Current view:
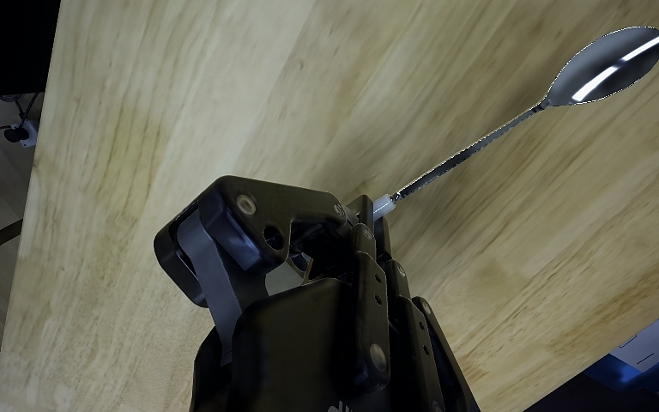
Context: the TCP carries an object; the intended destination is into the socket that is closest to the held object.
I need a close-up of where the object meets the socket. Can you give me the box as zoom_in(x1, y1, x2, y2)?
zoom_in(260, 200, 360, 300)
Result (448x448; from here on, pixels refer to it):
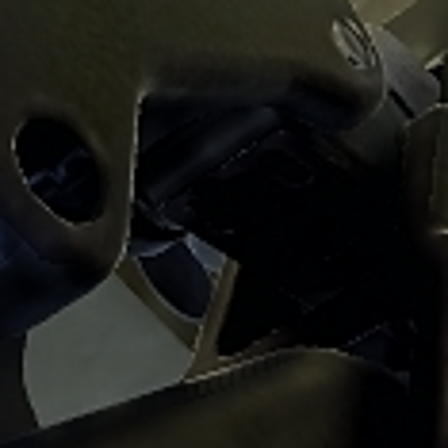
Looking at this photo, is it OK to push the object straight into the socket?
Not yet. Tilt the object's tail end 5.0° toward the top of the picture, pivoting on its leading end. Move the object 5.5 mm nearer to the camera. Then guide it straight in.
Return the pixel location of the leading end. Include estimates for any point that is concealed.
(197, 250)
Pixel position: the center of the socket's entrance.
(175, 271)
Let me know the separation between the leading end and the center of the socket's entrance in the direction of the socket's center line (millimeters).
1.3 mm
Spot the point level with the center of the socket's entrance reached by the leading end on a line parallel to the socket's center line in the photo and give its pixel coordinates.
(190, 255)
